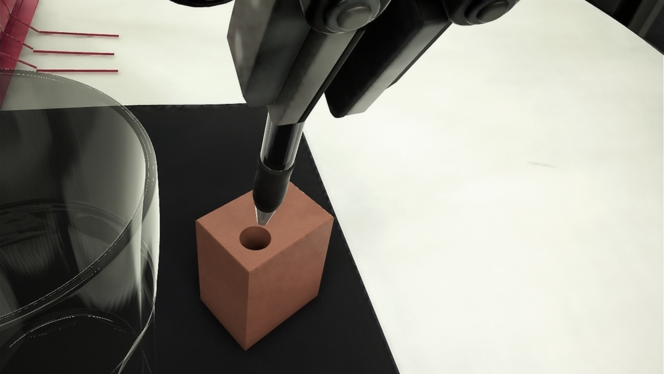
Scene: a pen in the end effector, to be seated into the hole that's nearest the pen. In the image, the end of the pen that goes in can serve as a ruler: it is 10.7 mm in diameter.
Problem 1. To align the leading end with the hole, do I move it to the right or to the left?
Left

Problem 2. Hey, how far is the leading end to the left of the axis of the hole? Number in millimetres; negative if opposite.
-2.1

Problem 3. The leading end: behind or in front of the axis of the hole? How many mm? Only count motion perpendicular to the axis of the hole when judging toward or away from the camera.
In front, 4.9 mm

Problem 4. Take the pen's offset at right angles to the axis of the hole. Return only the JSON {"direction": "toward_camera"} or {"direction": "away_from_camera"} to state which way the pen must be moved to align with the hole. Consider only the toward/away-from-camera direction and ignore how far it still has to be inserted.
{"direction": "away_from_camera"}

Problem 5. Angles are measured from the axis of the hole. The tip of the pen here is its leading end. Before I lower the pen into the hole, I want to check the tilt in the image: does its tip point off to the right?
No

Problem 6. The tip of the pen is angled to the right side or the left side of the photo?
It is angled to the left side.

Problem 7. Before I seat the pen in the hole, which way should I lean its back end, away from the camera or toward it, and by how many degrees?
Away from the camera, by 14 degrees.

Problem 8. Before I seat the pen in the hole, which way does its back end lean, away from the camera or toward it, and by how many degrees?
Toward the camera, by 14 degrees.

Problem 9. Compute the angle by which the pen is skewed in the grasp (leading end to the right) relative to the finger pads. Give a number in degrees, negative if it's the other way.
1
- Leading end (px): (262, 221)
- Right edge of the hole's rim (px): (271, 238)
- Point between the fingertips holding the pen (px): (306, 79)
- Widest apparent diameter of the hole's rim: 32 px
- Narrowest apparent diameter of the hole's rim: 24 px
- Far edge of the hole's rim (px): (256, 226)
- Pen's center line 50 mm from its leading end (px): (282, 134)
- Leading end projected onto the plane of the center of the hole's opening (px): (260, 248)
